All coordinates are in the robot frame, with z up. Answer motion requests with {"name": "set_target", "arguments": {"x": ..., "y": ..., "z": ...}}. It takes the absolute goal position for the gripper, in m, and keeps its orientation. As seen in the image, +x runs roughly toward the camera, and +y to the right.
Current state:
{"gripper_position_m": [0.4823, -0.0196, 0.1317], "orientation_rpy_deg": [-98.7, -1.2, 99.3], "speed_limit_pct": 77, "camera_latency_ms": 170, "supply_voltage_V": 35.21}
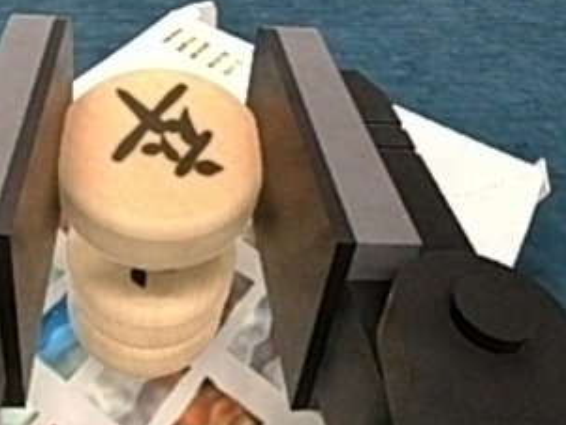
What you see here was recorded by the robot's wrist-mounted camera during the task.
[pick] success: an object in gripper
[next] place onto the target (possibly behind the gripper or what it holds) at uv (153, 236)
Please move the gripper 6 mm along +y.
{"name": "set_target", "arguments": {"x": 0.4823, "y": -0.0136, "z": 0.1317}}
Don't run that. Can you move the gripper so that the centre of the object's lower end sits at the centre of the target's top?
{"name": "set_target", "arguments": {"x": 0.4795, "y": -0.0195, "z": 0.1159}}
